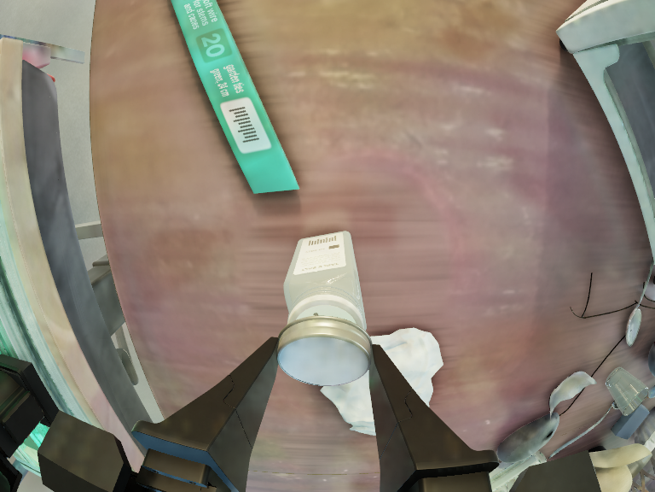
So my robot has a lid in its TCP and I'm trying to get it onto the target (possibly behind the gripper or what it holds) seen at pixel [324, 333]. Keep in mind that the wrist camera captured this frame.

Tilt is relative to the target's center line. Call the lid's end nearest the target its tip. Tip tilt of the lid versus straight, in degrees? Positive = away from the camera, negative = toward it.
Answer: -17°
